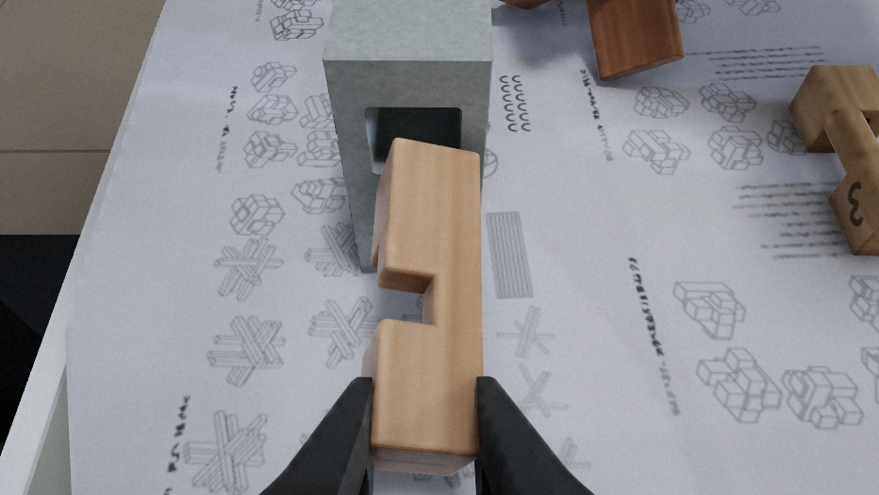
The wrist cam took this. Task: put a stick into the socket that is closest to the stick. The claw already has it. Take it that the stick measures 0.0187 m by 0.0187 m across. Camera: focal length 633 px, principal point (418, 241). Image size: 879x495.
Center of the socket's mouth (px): (414, 142)
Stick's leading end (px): (426, 169)
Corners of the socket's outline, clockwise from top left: (363, 106), (462, 107), (460, 175), (372, 174)
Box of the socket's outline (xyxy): [363, 106, 462, 175]
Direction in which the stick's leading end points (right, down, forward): [0.04, -0.85, 0.52]
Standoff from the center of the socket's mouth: 4 mm
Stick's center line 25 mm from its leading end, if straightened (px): (422, 263)
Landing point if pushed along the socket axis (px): (427, 156)
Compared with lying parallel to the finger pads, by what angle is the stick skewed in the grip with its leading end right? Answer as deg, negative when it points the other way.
2
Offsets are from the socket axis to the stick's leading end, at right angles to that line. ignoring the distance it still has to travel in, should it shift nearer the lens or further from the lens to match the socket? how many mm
nearer the lens, 4 mm
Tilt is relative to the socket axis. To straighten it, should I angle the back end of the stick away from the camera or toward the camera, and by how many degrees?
Toward the camera, 5 degrees
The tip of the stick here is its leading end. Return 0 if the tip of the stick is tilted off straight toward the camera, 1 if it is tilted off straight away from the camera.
0
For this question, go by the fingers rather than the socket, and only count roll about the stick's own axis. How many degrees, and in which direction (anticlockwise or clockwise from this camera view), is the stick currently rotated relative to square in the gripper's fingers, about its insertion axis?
14°, clockwise
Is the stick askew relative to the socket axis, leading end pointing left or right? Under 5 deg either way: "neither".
neither
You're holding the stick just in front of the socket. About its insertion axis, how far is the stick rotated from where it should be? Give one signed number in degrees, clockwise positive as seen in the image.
+16°
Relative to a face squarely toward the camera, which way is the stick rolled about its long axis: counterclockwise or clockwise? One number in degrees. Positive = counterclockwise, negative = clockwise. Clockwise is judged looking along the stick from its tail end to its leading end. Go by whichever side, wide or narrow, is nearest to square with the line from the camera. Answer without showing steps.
-13
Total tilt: 5 deg
